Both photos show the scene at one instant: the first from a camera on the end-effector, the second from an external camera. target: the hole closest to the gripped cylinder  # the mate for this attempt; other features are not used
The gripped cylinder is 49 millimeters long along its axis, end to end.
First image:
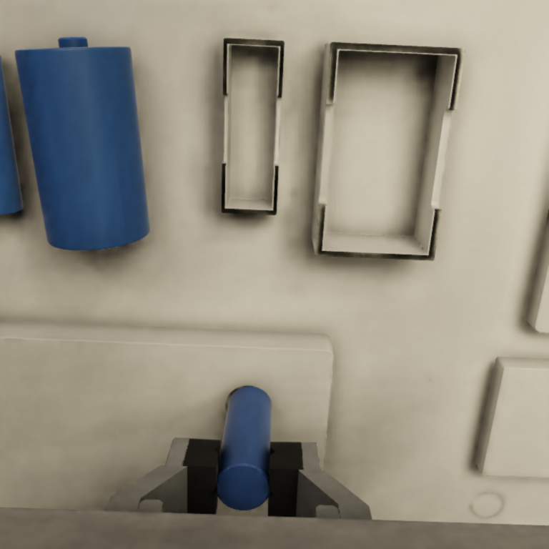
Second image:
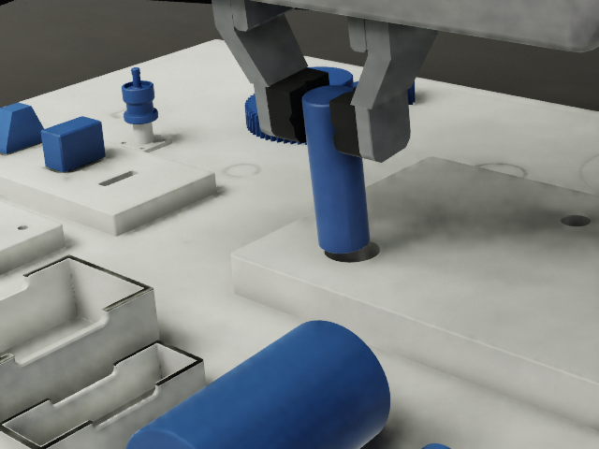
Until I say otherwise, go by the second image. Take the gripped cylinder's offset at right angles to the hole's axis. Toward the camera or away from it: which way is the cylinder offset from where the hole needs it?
Toward
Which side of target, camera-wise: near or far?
Near.
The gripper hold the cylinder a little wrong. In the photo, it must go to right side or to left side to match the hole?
Right side
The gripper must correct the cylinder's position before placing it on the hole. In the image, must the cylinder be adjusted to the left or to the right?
To the right
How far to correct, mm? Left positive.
-2.3 mm
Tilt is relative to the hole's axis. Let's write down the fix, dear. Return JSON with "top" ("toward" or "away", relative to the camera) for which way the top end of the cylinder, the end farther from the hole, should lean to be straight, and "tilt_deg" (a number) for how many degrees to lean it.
{"top": "away", "tilt_deg": 3.9}
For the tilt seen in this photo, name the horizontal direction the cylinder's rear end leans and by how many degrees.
Left, 3.0°
